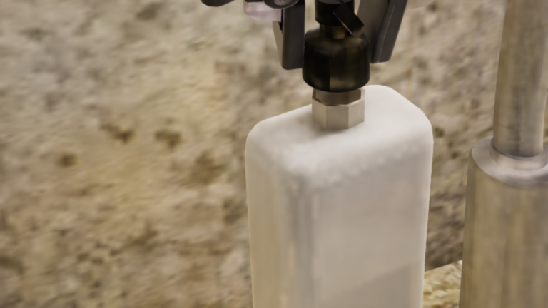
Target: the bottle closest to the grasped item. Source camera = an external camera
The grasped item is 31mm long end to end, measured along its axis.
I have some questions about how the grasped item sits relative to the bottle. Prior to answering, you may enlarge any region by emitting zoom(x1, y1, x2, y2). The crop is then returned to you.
zoom(240, 0, 410, 170)
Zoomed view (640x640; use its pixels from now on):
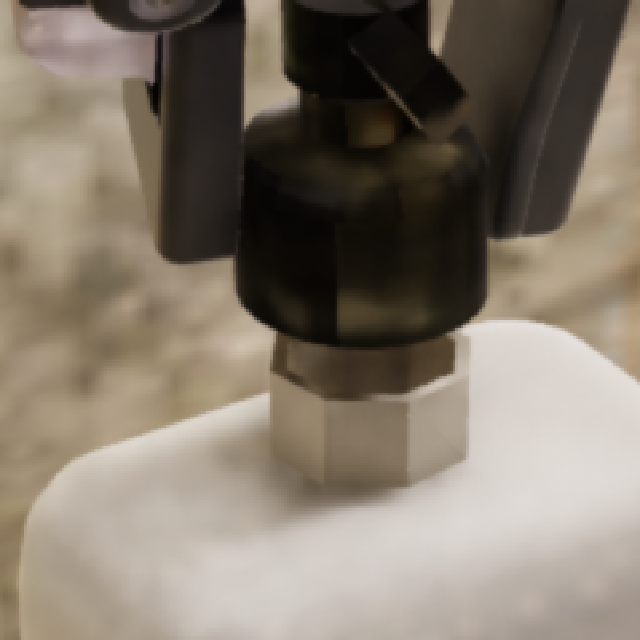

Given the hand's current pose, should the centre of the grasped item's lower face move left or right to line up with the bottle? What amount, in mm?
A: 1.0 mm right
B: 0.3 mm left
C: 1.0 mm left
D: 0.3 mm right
A

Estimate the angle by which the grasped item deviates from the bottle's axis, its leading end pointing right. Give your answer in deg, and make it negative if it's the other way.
1

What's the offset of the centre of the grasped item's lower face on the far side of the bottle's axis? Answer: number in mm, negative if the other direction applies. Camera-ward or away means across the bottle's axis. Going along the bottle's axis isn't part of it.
1.6

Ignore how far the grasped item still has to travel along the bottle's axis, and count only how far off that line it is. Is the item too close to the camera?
No.

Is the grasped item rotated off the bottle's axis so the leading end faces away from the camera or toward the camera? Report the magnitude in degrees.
Toward, 2 degrees

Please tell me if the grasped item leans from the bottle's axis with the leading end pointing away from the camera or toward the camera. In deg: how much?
Toward, 2 degrees

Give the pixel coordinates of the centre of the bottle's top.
(371, 354)

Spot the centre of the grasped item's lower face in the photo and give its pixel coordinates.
(361, 290)

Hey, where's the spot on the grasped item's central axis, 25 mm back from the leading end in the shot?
(357, 37)

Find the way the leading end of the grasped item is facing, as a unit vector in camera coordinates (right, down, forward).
[0.04, 0.87, 0.48]

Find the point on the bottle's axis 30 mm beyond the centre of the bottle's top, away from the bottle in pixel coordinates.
(373, 56)

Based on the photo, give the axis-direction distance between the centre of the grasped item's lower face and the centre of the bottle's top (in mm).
5.8 mm

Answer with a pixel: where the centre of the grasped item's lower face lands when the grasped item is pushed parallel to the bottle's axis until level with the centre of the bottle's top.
(361, 346)
